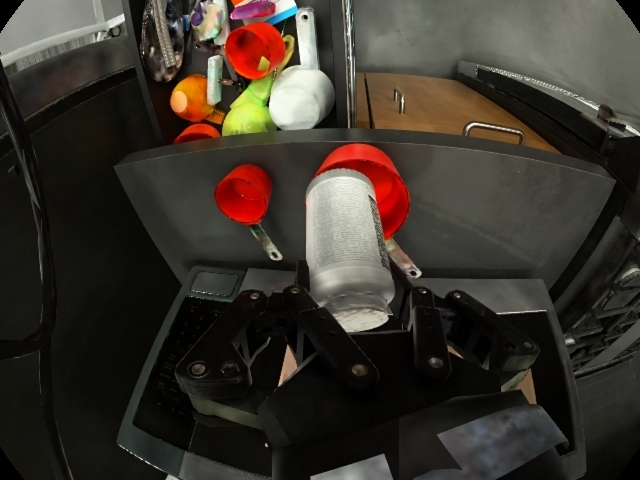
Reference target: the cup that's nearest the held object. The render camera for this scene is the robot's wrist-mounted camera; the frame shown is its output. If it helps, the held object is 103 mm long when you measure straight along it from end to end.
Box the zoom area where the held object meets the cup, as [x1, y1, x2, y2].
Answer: [160, 70, 520, 430]
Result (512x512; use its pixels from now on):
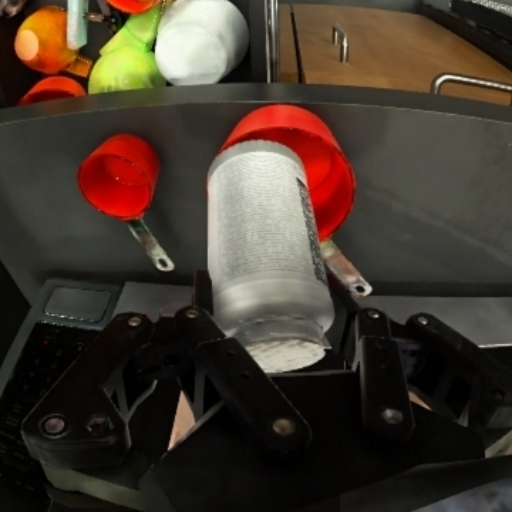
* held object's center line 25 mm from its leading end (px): (259, 208)
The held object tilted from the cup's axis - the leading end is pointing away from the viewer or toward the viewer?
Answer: toward
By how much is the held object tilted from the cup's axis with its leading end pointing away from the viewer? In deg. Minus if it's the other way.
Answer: -10
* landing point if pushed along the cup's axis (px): (257, 161)
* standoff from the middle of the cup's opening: 13.4 mm
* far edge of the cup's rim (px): (275, 247)
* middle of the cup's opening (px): (280, 195)
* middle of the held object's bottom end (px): (256, 174)
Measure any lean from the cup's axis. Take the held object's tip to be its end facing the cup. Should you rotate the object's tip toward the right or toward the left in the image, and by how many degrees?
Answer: Toward the right, 9°
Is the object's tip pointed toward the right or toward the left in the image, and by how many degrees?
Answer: Toward the left, 9°
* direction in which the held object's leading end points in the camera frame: [-0.03, -0.81, 0.59]
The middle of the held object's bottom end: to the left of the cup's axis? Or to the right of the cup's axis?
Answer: left
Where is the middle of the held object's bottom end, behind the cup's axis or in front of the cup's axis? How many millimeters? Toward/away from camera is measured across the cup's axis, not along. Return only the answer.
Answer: 23.3 mm in front
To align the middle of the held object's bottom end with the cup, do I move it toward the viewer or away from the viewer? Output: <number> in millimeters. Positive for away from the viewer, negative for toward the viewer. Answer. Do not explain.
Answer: 23.3
